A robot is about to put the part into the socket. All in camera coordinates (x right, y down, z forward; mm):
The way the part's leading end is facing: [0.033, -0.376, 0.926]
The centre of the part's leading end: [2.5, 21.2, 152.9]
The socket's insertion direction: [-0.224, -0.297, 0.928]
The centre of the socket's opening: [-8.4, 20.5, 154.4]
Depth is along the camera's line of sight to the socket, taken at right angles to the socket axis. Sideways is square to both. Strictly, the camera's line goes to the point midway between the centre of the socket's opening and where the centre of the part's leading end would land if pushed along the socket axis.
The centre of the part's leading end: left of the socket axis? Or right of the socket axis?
Right
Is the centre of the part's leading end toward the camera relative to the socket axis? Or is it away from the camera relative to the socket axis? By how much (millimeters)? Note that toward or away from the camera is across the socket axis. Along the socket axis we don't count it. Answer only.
Away, 4.2 mm
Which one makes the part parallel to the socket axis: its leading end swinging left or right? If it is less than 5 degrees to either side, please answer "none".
Left
